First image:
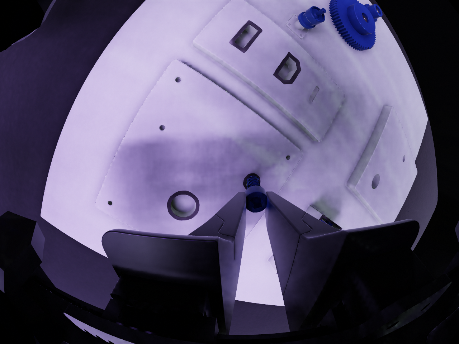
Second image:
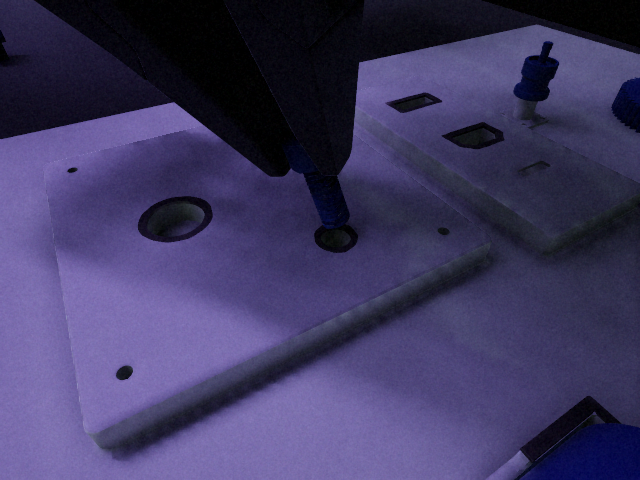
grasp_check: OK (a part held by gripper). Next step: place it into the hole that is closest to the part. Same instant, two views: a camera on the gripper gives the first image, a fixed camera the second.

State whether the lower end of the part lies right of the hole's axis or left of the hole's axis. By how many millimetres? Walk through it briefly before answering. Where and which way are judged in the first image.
Leading end at [252, 180], hole at [251, 182]
Gap along the axis ≈ 4.3 mm
Pushed straight in, it lands at [250, 178]
Its miss has a component of 1.5 px left
Scale that way ≈ 1.37 px/mm
Offset = 1.5 / 1.37 = 1.1 mm
=> 1.1 mm left

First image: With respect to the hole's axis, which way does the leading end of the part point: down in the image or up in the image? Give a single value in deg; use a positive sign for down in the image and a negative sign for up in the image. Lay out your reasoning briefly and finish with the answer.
Leading end at [252, 180]
20 mm back along its center line: [255, 195]
If it were straight, that would be at [265, 191]
The difference has a component of 3.0 px down in the image
At about 1.63 px/mm, that's 3.0 / 1.63 = 1.8 mm
Its tail end leans asin(1.8 / 20) = 5° that way, so its leading end points up in the image
=> -5

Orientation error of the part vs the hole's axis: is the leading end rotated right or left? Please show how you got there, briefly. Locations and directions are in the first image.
Leading end at [252, 180]
20 mm back along its center line: [255, 195]
If it were straight, that would be at [265, 191]
The difference has a component of 9.4 px left
At about 1.63 px/mm, that's 9.4 / 1.63 = 5.8 mm
Its tail end leans asin(5.8 / 20) = 17° that way, so its leading end points right
=> Right

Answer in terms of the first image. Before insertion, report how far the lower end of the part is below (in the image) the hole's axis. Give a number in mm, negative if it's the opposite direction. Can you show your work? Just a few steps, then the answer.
Leading end at [252, 180], hole at [251, 182]
Gap along the axis ≈ 4.3 mm
Pushed straight in, it lands at [250, 178]
Its miss has a component of 3.5 px up in the image
Scale that way ≈ 1.39 px/mm
Offset = 3.5 / 1.39 = 2.5 mm
=> -2.5

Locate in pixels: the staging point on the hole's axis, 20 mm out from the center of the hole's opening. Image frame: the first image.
[263, 192]

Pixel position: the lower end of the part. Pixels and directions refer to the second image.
[336, 219]

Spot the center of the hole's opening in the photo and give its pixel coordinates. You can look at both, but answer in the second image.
[335, 236]

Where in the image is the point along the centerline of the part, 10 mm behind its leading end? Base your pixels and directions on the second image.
[326, 191]

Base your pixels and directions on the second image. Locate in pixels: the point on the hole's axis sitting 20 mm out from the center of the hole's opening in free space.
[338, 178]

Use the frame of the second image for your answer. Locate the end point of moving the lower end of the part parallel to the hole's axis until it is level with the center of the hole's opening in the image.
[335, 230]

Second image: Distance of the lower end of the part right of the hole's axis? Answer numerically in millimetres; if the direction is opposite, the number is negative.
-0.1

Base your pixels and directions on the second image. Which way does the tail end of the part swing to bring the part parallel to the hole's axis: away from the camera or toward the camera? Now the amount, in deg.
1 degree toward

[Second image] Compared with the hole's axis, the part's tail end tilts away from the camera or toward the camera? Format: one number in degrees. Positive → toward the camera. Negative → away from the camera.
-1
